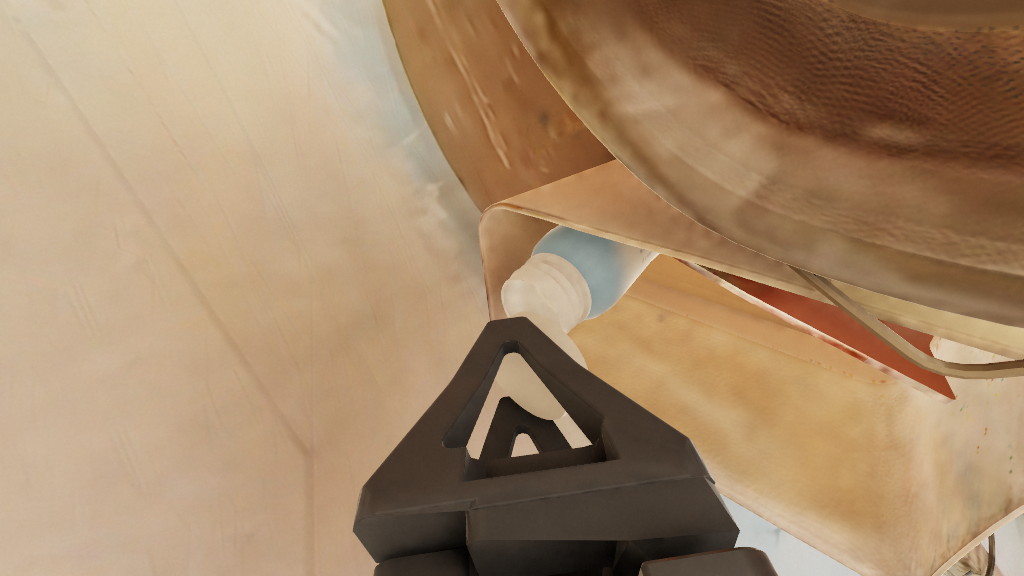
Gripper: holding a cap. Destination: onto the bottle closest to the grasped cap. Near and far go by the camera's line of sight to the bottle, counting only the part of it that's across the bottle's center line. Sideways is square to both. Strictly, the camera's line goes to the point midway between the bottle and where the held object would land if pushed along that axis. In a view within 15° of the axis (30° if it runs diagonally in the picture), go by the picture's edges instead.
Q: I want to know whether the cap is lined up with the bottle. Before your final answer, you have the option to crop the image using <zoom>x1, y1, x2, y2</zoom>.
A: <zoom>440, 190, 670, 420</zoom>
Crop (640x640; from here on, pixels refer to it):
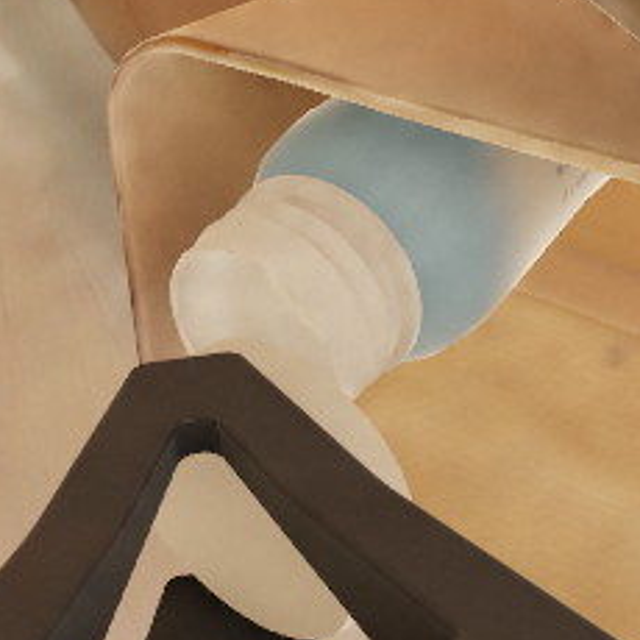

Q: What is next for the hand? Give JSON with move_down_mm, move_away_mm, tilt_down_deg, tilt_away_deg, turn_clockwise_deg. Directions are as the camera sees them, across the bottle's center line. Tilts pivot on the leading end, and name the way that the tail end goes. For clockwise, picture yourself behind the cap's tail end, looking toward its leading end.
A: {"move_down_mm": -17.6, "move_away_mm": 11.1, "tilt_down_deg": 1, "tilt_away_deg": -2, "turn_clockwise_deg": 0}

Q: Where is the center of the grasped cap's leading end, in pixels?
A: [291, 460]

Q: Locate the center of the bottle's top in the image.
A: [249, 339]

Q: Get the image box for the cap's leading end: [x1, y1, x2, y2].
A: [183, 336, 415, 578]

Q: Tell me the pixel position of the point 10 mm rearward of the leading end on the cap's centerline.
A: [246, 503]

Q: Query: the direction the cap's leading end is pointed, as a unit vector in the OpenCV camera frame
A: [0.66, -0.49, 0.57]

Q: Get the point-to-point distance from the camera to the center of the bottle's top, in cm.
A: 17.9 cm

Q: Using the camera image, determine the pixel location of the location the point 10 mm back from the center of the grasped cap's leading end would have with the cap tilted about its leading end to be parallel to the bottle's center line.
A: [247, 503]

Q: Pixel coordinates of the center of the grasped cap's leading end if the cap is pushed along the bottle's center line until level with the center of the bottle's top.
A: [358, 394]

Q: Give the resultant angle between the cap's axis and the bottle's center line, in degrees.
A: 1.8
